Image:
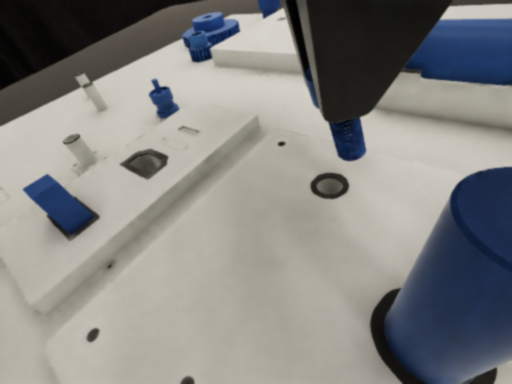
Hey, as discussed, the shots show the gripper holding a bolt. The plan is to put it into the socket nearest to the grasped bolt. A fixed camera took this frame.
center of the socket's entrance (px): x=329, y=185
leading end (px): x=351, y=152
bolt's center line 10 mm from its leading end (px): x=345, y=126
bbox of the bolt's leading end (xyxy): [337, 142, 366, 162]
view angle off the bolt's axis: 47.2 degrees
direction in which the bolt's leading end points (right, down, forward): [0.42, 0.61, 0.67]
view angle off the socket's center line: 45.2 degrees
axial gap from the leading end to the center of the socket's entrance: 13 mm
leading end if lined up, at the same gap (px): x=330, y=156
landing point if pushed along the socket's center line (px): x=348, y=181
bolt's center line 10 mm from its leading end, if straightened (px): x=354, y=123

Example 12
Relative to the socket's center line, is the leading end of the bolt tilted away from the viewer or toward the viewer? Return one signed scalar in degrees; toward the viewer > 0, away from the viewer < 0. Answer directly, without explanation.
-5.8

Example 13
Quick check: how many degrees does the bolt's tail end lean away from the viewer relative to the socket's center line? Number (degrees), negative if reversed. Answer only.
-5.8

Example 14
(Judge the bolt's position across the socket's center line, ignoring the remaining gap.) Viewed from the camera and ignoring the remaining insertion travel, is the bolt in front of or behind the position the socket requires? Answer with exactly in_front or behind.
behind

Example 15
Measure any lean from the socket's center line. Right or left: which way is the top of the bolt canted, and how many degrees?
Left, 13.4 degrees

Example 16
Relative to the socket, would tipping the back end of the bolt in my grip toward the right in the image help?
Yes
